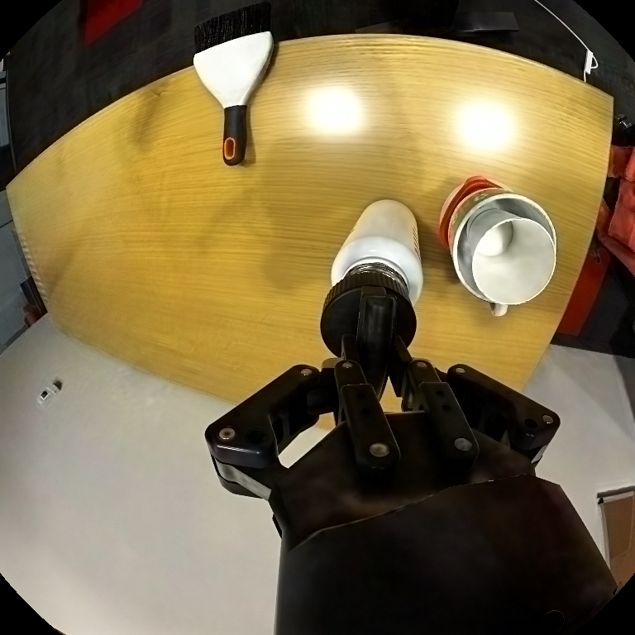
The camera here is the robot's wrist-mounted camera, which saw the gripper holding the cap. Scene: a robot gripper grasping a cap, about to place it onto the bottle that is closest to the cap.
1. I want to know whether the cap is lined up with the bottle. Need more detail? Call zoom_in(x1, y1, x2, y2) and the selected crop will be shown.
zoom_in(260, 150, 490, 380)
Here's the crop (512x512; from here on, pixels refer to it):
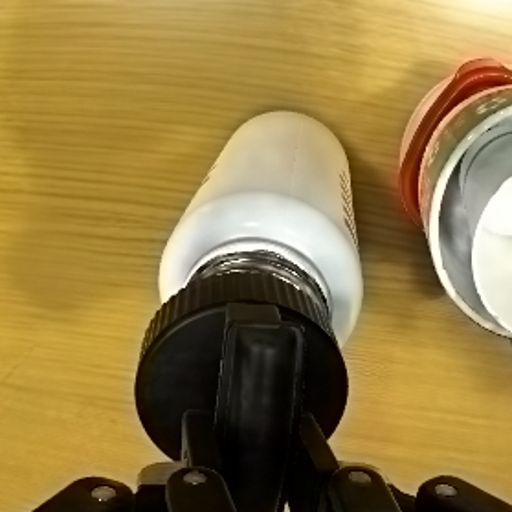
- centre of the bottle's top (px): [249, 336]
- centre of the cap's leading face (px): [239, 362]
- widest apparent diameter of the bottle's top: 151 px
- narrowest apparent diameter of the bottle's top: 128 px
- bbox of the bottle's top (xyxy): [176, 267, 324, 397]
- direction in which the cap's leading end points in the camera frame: [0.10, -0.54, 0.84]
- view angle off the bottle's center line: 31 deg
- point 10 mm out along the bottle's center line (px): [246, 350]
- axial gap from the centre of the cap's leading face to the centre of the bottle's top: 28.7 mm
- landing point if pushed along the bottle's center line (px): [249, 321]
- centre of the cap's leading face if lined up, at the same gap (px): [239, 378]
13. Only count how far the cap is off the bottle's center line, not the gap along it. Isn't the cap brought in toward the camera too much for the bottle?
Yes
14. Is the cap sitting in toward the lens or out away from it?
in
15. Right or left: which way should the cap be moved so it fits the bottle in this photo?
right
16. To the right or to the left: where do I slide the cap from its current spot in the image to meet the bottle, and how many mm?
To the right, 1.6 mm
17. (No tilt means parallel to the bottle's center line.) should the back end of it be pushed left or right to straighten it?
left
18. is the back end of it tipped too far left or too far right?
right
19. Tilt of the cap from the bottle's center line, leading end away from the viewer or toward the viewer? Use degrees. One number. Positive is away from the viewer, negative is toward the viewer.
4
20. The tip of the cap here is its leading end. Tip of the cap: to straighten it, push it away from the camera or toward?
Toward
